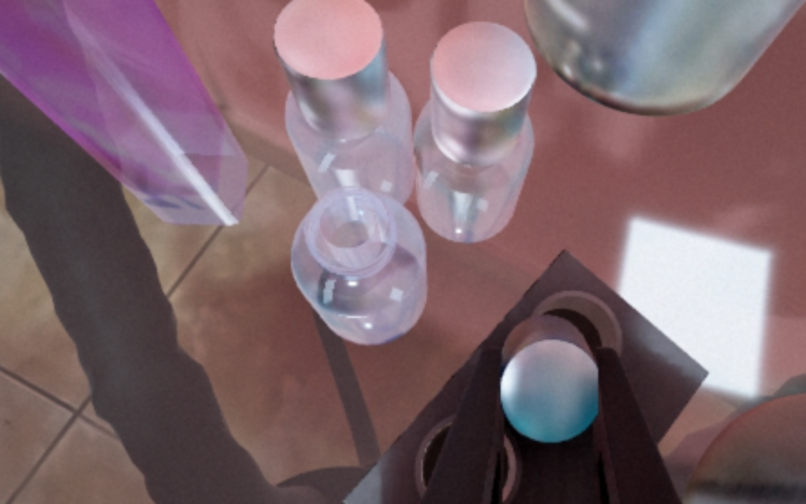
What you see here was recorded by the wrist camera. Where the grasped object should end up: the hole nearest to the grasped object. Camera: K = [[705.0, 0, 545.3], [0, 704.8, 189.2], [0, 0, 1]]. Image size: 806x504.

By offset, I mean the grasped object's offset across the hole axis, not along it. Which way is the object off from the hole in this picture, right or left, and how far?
Left, 6.5 mm
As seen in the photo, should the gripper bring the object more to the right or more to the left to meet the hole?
It should bring it more to the right.
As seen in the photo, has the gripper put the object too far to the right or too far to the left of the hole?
It has put it too far to the left.
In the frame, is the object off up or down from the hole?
down
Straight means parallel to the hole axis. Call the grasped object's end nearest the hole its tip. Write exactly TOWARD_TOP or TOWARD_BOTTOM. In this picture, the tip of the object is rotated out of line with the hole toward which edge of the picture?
TOWARD_TOP
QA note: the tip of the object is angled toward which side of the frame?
Right
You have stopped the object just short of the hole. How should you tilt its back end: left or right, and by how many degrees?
Right, 5°
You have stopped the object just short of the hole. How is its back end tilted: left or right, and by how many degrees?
Left, 5°
